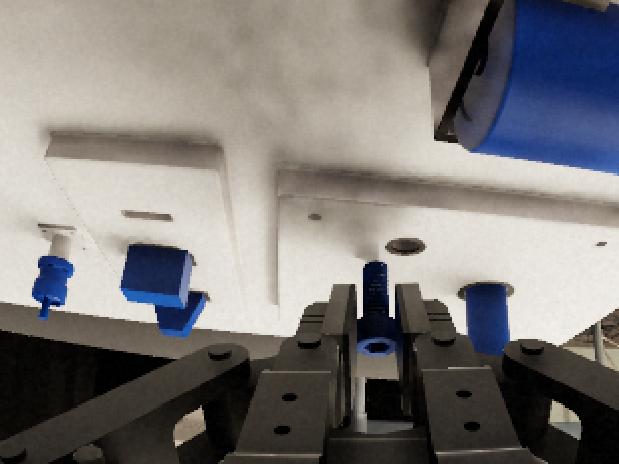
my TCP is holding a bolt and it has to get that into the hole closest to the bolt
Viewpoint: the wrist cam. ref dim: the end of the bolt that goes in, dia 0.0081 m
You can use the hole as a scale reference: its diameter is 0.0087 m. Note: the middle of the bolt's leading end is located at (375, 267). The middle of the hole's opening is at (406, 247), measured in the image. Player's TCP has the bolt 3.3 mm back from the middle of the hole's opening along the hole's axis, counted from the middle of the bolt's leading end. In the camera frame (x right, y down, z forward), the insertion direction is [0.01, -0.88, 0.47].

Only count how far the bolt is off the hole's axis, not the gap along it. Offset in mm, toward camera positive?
-8.0 mm
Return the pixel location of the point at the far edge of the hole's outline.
(405, 253)
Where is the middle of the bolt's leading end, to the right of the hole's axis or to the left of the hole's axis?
left
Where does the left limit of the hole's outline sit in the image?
(391, 247)
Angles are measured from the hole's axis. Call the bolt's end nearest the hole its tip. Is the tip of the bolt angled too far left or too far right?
Too far left
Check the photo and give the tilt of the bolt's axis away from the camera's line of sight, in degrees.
55
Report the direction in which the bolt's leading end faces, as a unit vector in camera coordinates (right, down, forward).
[-0.02, -0.78, 0.63]
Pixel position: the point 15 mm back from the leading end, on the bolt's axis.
(376, 308)
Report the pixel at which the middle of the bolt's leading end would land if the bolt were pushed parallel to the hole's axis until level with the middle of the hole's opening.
(375, 258)
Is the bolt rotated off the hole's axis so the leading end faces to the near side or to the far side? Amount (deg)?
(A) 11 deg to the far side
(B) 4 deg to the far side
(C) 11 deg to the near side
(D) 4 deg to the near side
A
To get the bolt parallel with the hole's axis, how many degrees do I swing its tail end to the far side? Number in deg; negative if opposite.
11
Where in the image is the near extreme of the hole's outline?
(406, 240)
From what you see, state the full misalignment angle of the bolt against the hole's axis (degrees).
11
